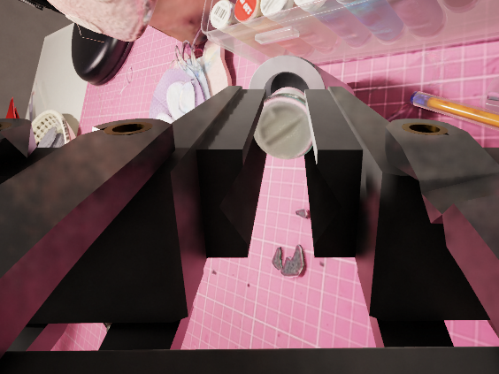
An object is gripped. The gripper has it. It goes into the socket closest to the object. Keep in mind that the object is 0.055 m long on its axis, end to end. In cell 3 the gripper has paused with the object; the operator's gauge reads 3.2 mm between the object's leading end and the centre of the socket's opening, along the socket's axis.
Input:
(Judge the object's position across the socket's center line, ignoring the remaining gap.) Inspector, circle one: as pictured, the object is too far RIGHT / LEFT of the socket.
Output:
Right

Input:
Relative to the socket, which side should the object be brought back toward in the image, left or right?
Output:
Left

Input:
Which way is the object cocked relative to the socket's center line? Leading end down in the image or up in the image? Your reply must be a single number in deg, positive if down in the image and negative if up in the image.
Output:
+4

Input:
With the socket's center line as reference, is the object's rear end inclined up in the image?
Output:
Yes

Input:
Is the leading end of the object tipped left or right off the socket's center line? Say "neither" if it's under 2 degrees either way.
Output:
Left

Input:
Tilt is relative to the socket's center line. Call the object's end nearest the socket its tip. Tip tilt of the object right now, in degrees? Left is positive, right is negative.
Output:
+3°

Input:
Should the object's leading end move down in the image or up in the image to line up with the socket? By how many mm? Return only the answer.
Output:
Up, 5.7 mm

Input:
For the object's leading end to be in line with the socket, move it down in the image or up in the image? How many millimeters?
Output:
Up, 5.7 mm

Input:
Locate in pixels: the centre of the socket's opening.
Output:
[286, 95]

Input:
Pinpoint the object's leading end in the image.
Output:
[289, 109]

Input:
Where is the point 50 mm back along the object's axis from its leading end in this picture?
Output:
[284, 120]

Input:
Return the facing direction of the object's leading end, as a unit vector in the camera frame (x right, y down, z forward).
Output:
[0.01, -0.16, 0.99]

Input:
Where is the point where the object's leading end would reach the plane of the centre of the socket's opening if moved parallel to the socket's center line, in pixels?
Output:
[290, 108]
